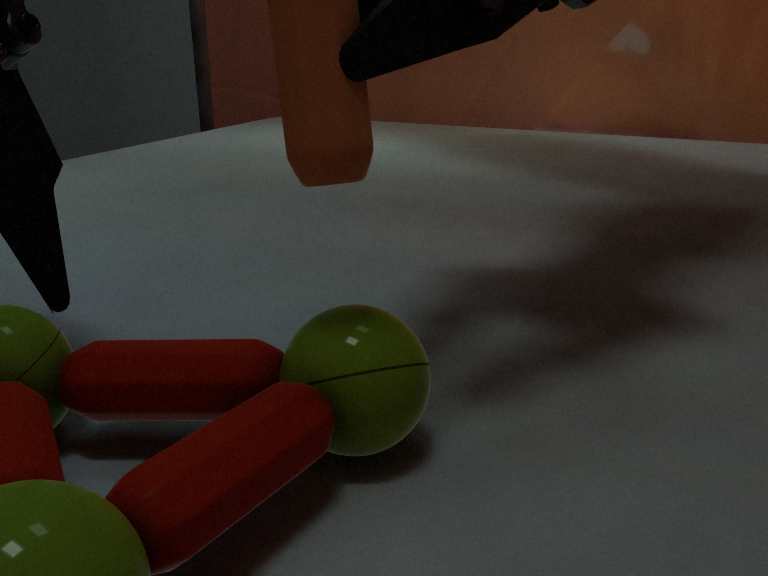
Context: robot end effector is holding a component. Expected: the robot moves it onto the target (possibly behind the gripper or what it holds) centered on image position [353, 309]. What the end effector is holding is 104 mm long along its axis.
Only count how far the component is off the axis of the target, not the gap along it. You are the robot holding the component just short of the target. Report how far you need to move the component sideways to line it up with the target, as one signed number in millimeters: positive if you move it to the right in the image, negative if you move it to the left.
+1 mm
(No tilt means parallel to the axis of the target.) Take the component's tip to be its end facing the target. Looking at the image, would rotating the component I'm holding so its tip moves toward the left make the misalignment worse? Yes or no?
No
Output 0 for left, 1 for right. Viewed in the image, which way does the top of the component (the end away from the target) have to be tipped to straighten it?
1
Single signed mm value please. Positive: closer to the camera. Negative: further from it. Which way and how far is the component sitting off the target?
8
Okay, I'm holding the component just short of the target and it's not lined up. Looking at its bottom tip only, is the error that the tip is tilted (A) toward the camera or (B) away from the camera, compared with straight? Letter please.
A
